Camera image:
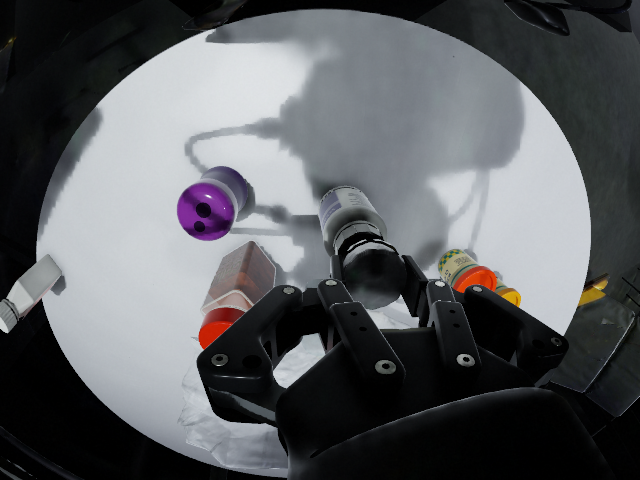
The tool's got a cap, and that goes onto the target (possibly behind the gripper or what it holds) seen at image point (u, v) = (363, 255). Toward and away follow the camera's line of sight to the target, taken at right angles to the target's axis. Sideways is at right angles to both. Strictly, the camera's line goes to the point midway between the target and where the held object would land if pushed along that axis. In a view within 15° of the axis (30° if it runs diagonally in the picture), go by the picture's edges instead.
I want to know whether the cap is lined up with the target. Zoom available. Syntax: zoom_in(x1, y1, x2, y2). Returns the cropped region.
zoom_in(320, 210, 430, 320)
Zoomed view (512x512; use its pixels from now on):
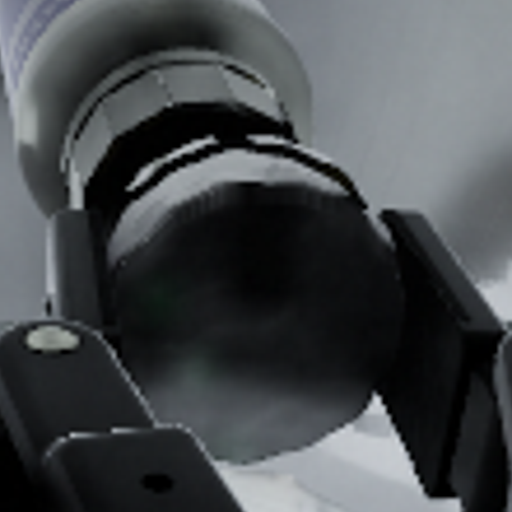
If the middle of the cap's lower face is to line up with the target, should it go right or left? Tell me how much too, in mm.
left, 0.8 mm
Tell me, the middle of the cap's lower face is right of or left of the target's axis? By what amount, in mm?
right, 0.8 mm
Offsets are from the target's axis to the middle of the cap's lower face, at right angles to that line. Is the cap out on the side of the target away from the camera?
Yes
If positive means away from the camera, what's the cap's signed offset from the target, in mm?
+3.8 mm
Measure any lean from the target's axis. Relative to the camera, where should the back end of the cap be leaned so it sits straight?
Away from the camera
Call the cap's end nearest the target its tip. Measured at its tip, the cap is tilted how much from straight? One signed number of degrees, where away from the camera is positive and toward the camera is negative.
+11°
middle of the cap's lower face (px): [236, 280]
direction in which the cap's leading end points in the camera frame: [0.00, -0.29, 0.96]
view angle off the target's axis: 33 degrees
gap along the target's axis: 13.1 mm
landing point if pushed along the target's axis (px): [214, 229]
